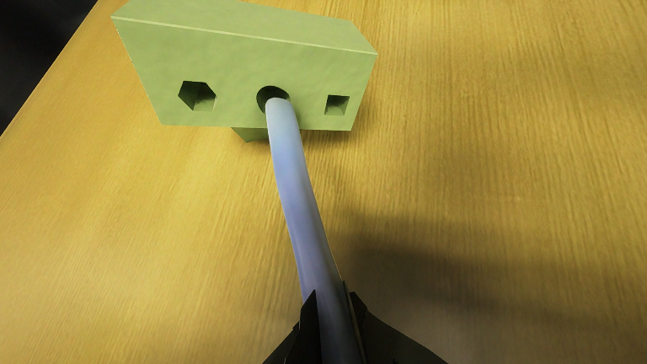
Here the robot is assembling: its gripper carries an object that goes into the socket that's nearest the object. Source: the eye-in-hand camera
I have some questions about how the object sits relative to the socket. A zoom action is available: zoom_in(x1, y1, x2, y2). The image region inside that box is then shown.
zoom_in(200, 50, 320, 170)
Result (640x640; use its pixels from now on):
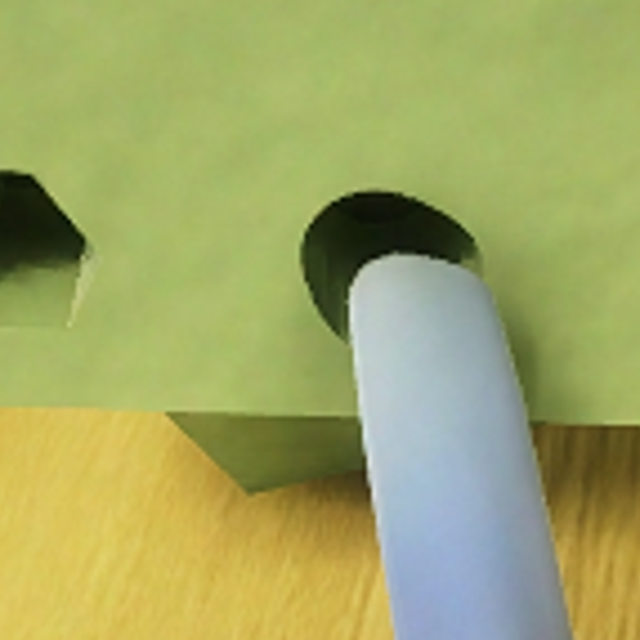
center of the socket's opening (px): (392, 277)
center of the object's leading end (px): (414, 300)
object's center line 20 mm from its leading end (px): (449, 448)
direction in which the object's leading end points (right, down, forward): [-0.26, -0.83, 0.50]
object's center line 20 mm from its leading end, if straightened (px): (429, 430)
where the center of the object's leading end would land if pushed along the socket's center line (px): (413, 291)

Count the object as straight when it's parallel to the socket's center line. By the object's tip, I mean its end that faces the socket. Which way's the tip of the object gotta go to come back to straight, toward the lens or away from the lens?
Away

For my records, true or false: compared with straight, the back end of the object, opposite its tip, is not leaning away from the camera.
False

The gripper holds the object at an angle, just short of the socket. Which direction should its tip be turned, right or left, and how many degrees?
Right, 4 degrees

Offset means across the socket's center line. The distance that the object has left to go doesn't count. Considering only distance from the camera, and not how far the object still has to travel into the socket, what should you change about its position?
Move it closer to the camera

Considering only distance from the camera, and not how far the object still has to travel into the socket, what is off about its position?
It is too far from the camera

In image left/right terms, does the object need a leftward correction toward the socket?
Yes

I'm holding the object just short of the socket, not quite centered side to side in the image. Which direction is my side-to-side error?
Rightward.
